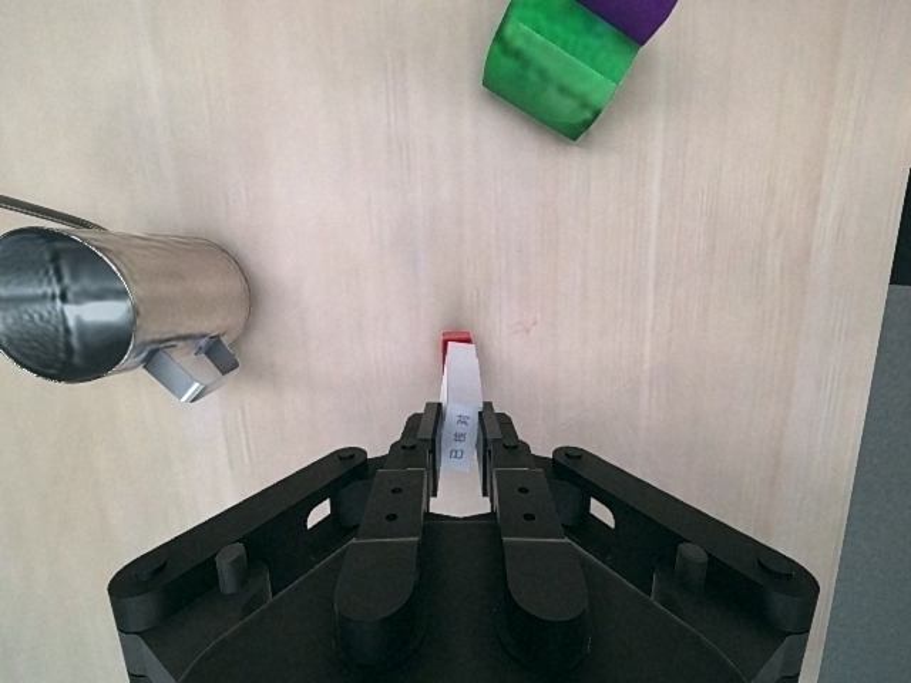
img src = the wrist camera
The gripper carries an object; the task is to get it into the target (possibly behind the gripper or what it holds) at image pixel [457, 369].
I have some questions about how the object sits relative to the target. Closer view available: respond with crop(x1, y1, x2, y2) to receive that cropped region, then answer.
crop(390, 330, 540, 480)
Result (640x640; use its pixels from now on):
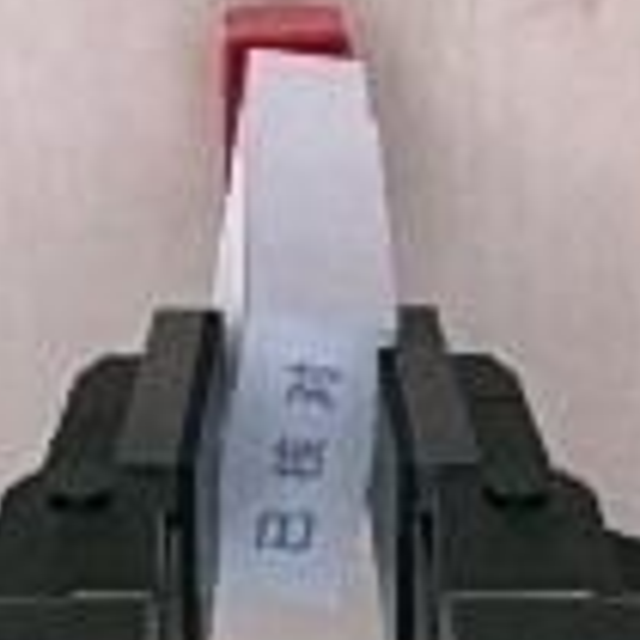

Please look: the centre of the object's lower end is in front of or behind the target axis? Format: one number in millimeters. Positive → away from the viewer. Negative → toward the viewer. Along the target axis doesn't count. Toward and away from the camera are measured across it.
0

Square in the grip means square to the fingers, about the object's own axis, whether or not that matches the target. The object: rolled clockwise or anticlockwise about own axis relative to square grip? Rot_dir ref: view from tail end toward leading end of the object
clockwise

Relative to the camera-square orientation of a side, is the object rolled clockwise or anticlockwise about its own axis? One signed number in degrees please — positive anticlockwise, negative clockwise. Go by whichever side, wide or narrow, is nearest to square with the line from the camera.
-10

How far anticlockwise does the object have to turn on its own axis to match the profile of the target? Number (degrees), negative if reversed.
9

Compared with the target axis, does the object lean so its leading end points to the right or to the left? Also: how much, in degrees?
right, 1°

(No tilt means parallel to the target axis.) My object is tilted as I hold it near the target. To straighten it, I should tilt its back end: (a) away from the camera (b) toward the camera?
b

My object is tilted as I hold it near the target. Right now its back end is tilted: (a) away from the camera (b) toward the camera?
a

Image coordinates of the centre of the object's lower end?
[287, 173]

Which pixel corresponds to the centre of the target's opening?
[289, 167]

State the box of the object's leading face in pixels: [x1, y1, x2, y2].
[216, 47, 363, 290]

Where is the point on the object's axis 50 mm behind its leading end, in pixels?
[293, 393]

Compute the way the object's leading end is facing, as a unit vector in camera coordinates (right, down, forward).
[-0.01, -0.38, 0.92]

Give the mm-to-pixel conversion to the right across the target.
7.3

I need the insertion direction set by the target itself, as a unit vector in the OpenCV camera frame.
[-0.01, -0.20, 0.98]

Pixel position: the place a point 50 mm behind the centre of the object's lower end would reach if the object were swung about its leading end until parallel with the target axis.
[296, 309]

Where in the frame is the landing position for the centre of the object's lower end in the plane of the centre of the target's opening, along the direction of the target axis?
[287, 164]

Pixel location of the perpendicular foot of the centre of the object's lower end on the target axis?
[290, 175]
